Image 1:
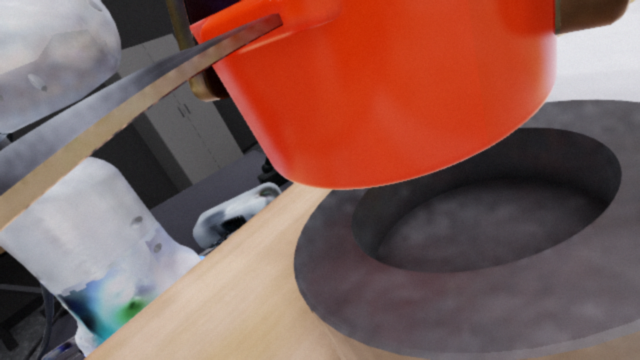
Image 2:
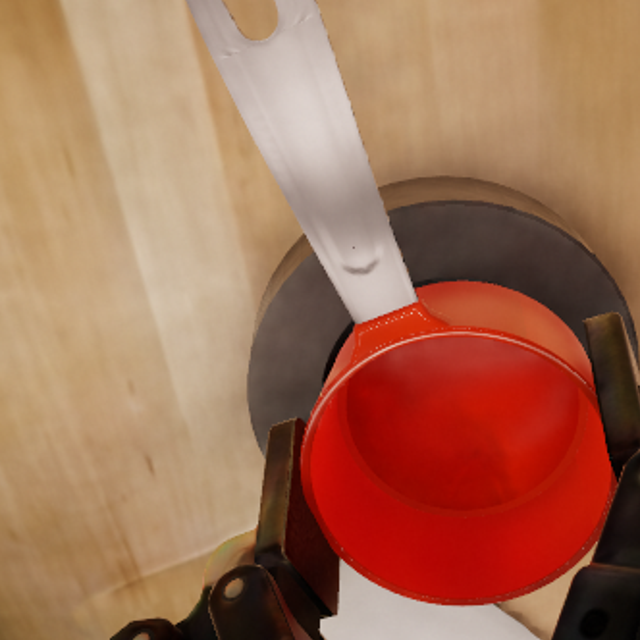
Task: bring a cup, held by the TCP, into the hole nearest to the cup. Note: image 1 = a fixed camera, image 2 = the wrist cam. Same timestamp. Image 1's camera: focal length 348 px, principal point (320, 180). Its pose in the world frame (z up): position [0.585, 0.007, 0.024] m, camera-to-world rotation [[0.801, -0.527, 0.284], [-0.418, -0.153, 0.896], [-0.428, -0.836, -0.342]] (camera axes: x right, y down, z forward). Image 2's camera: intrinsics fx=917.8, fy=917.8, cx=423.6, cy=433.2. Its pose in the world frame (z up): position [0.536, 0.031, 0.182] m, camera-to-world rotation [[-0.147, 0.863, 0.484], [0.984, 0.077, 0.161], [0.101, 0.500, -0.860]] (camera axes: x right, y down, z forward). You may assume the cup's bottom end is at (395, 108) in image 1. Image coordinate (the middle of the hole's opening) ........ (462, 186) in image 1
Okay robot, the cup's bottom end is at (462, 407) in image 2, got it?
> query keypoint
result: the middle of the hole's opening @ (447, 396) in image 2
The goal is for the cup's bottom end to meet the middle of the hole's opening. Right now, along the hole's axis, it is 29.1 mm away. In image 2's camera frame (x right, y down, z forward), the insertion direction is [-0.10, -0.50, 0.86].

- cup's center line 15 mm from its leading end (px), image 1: (374, 42)
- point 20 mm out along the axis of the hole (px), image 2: (457, 434)

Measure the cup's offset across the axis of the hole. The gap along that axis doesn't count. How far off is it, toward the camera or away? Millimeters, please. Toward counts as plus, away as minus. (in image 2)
+12.1 mm

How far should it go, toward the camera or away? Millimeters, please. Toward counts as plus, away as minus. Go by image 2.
-12.1 mm
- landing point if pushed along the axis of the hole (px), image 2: (446, 352)
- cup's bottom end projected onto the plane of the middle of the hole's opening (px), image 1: (436, 213)
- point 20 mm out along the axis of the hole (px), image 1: (439, 118)

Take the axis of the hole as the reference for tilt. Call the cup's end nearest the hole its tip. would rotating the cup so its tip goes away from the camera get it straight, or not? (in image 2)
no

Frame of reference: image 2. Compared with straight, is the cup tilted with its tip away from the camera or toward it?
It's tilted with its tip away from the camera.
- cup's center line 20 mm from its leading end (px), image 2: (460, 449)

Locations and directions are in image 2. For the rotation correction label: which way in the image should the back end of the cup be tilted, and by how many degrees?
Right, 8°

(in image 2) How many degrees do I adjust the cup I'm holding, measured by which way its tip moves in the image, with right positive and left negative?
-8°

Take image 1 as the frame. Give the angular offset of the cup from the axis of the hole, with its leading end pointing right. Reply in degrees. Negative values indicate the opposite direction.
-4

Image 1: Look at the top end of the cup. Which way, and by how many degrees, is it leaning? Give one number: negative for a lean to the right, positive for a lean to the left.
-4°
